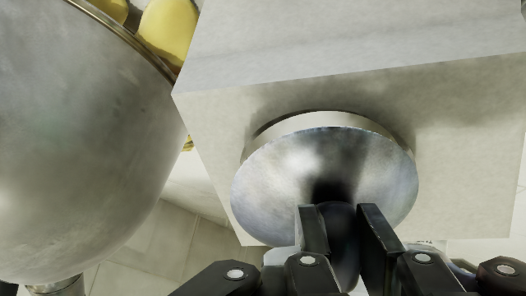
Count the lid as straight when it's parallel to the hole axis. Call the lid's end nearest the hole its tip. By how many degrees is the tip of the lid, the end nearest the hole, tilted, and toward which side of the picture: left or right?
9° to the left

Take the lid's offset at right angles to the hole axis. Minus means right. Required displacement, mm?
-2.4 mm

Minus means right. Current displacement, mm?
2.4 mm

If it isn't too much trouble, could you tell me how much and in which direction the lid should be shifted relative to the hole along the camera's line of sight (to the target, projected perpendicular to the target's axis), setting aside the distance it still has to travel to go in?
14.8 mm away from the camera

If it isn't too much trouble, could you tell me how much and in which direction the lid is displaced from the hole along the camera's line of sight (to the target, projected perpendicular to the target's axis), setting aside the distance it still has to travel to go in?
14.8 mm toward the camera

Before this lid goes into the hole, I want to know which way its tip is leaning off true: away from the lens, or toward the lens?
Away from the lens

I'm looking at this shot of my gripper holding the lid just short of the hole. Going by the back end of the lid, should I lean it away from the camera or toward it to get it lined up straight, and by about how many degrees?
Away from the camera, 2°
